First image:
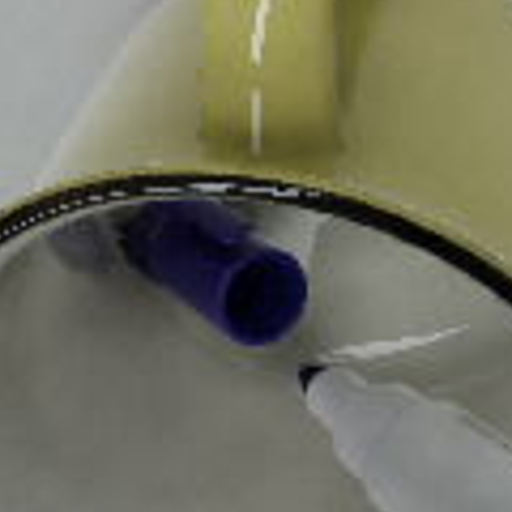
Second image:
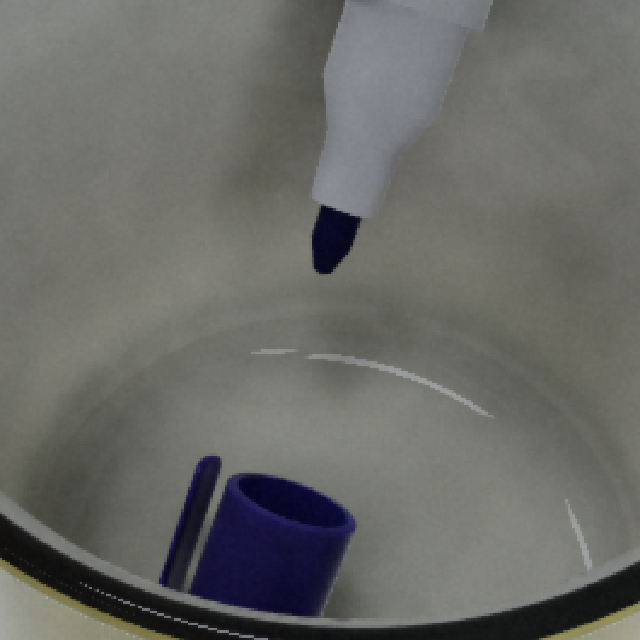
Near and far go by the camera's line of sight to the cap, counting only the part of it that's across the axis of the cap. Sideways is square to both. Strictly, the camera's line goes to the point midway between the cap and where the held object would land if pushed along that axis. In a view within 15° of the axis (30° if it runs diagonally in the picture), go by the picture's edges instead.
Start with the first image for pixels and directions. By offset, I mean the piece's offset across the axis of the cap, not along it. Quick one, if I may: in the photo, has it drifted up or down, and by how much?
Down, 5 mm
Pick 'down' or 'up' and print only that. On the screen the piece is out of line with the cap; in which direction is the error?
down
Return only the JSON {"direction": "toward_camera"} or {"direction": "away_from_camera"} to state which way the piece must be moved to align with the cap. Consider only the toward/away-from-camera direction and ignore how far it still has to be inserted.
{"direction": "away_from_camera"}
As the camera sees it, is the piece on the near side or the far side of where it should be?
the near side
